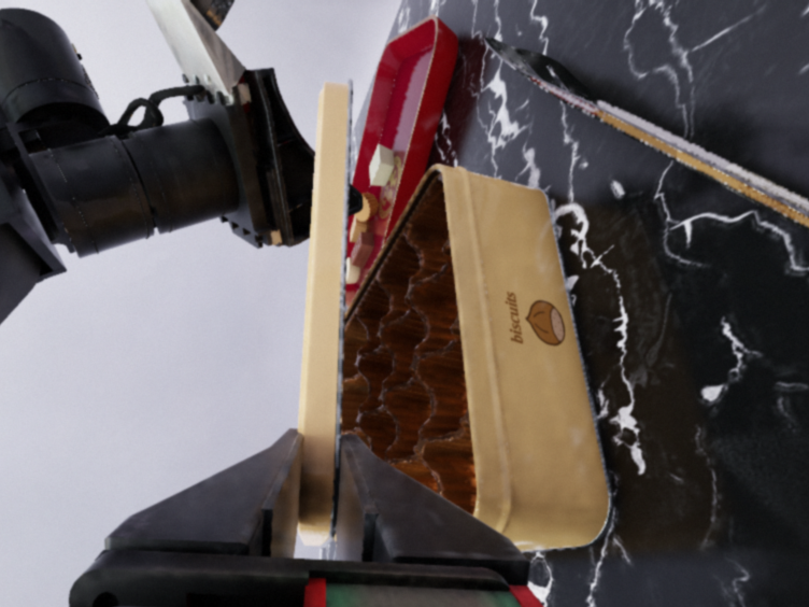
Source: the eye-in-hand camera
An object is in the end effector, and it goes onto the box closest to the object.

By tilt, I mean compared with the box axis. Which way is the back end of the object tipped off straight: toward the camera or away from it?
The back end is tipped away from the camera.
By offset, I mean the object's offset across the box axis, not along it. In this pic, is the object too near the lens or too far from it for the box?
Too near
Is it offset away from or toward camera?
Toward
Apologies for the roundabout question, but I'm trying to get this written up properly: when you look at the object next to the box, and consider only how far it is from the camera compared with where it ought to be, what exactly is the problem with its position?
It's too close to the camera
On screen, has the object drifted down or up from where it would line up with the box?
Up
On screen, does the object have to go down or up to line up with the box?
Down
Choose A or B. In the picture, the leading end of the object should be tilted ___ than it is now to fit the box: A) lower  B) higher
A
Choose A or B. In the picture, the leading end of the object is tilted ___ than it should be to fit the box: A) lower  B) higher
B
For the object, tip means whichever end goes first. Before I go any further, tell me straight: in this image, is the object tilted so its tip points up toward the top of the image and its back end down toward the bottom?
Yes
